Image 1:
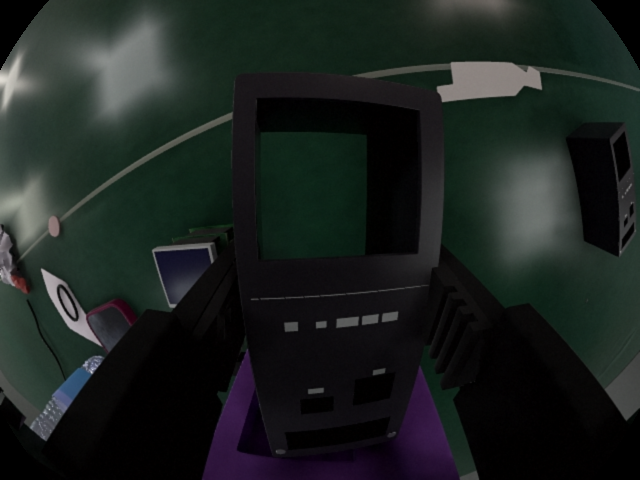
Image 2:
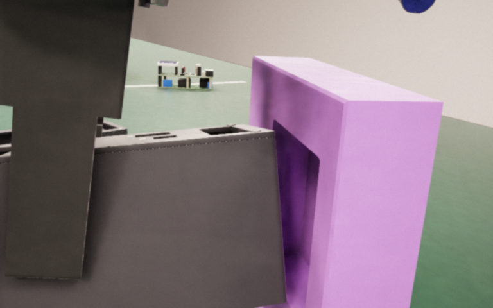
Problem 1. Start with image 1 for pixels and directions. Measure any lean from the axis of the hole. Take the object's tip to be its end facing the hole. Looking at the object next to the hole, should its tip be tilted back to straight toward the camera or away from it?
Its tip should be tilted back away from the camera.
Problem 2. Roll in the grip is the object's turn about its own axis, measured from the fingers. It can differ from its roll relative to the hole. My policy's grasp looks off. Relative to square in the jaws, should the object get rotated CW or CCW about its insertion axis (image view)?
CW
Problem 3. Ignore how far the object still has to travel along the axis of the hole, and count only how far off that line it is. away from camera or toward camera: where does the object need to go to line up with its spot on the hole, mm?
away from camera, 0.8 mm
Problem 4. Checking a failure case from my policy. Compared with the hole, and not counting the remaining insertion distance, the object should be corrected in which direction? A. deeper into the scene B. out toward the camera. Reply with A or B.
A
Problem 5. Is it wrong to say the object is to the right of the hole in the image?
No
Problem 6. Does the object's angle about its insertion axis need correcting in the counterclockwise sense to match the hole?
No.
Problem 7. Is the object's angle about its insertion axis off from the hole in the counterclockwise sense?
Yes.
